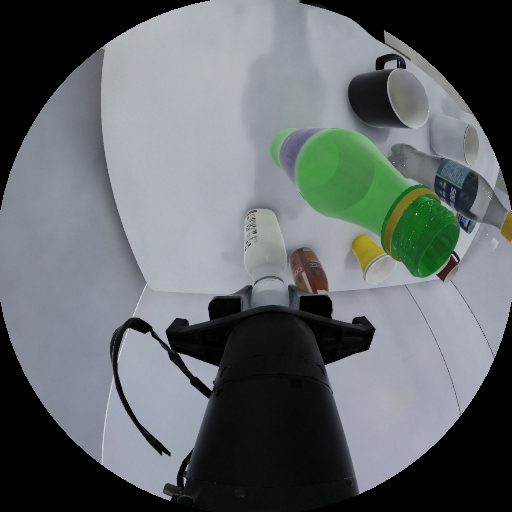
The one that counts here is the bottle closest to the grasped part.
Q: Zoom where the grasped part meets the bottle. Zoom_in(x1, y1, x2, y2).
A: zoom_in(230, 250, 330, 350)
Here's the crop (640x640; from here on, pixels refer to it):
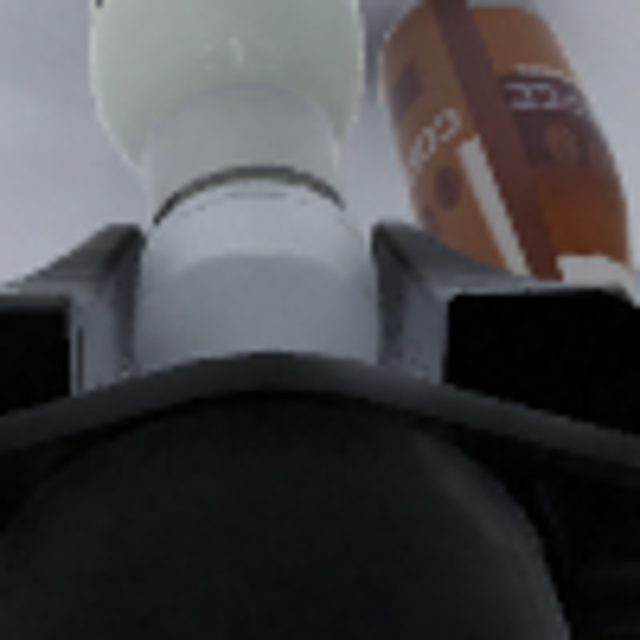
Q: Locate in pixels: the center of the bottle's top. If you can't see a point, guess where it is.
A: (250, 235)
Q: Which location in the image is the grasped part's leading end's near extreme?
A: (246, 181)
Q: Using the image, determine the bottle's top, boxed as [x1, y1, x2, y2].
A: [148, 164, 349, 297]
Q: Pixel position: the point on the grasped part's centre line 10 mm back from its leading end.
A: (257, 319)
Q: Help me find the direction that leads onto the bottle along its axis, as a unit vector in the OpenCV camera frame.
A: [-0.05, -0.63, 0.77]
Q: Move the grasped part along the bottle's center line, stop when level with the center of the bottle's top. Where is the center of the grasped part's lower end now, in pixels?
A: (252, 249)
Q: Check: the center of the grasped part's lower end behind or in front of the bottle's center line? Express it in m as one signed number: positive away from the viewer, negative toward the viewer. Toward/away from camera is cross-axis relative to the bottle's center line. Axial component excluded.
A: +0.0037
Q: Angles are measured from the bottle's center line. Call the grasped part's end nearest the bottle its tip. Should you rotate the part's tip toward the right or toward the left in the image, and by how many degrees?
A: Toward the left, 4°
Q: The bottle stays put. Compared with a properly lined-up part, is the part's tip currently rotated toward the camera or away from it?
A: The tip is rotated 16° away from the camera.
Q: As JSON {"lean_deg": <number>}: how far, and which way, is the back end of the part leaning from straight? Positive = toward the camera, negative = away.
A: {"lean_deg": 16}
